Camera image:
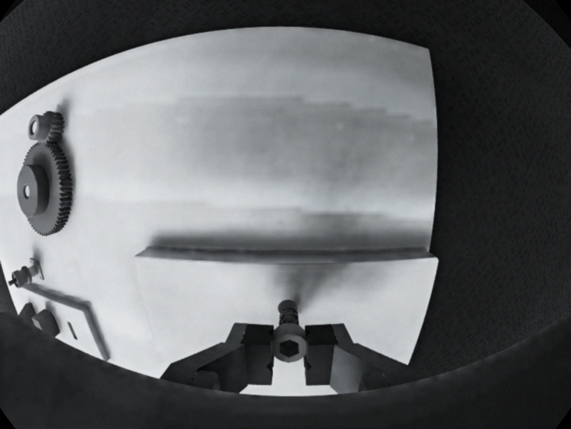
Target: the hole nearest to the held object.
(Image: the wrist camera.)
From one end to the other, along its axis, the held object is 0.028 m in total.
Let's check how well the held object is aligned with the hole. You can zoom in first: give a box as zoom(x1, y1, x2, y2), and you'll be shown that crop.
zoom(240, 290, 340, 390)
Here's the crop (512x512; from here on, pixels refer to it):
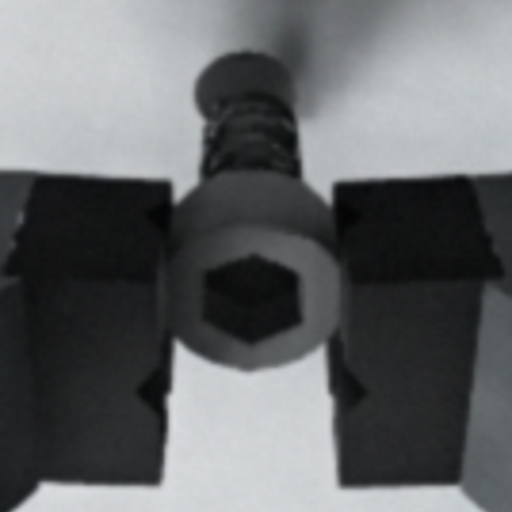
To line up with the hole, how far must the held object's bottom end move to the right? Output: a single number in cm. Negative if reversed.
-0.03
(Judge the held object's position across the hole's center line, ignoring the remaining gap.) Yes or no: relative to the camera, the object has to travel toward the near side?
Yes
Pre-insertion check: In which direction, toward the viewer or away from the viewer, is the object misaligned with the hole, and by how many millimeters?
Away from the viewer, 2.3 mm
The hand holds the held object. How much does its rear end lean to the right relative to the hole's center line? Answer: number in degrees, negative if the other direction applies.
-1
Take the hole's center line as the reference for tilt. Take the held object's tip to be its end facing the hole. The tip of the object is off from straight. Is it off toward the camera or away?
away
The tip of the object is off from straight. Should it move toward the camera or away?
toward
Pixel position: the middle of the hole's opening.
[246, 94]
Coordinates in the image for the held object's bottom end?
[250, 129]
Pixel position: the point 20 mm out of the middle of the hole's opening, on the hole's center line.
[250, 233]
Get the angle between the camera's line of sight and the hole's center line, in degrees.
33 degrees
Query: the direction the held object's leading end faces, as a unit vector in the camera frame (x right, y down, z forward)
[0.01, -0.02, 1.00]
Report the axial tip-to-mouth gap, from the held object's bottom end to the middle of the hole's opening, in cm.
0.24 cm
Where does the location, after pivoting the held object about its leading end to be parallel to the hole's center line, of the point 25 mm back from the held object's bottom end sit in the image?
[258, 319]
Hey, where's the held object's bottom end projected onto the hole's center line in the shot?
[246, 108]
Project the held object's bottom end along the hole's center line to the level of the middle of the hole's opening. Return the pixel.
[250, 115]
